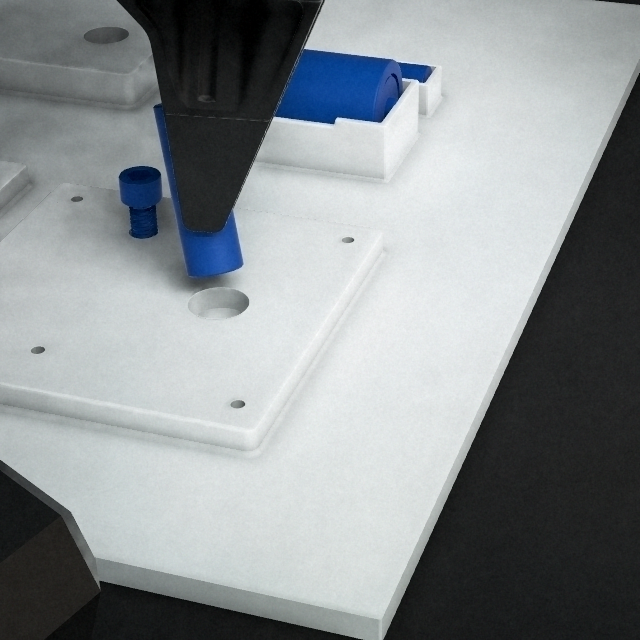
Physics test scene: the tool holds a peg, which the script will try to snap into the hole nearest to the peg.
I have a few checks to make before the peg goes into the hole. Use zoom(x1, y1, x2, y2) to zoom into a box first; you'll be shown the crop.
zoom(160, 210, 280, 330)
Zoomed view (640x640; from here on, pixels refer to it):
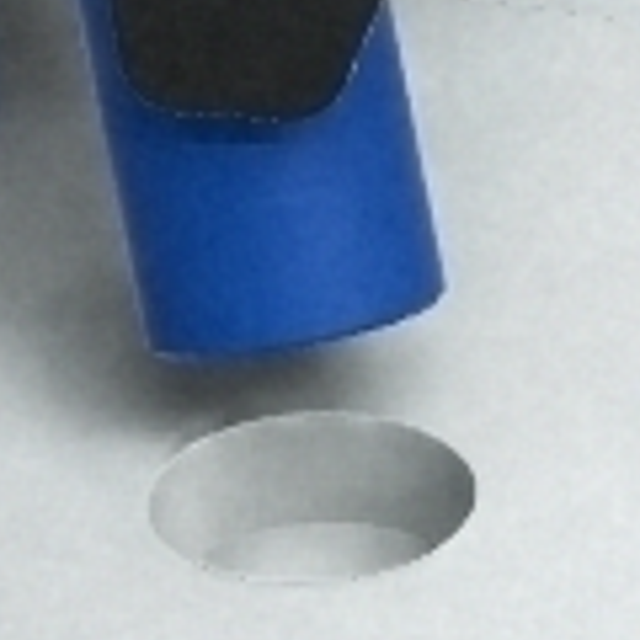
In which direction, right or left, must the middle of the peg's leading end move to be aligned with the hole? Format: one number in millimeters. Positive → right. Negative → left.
0
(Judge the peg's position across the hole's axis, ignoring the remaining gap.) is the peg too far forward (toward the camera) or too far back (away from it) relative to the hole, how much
too far back, 4 mm
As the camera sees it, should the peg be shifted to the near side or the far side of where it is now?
the near side
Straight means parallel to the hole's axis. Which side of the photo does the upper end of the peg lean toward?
The left.
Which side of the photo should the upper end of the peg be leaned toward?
The right.
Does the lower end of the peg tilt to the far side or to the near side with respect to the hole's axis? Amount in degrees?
21° to the near side
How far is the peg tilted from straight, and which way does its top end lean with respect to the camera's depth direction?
21 degrees, top end away from the camera
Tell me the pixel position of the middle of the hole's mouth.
(311, 495)
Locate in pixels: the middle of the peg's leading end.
(298, 324)
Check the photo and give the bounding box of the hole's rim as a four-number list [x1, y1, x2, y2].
[148, 411, 474, 579]
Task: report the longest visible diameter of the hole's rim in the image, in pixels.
326
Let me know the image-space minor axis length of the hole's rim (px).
167
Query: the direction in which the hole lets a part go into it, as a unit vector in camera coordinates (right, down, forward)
[0.02, 0.85, 0.53]
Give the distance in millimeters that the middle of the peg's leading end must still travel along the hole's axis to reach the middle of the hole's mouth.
8 mm
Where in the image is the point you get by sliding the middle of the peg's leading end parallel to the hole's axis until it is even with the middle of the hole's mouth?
(306, 452)
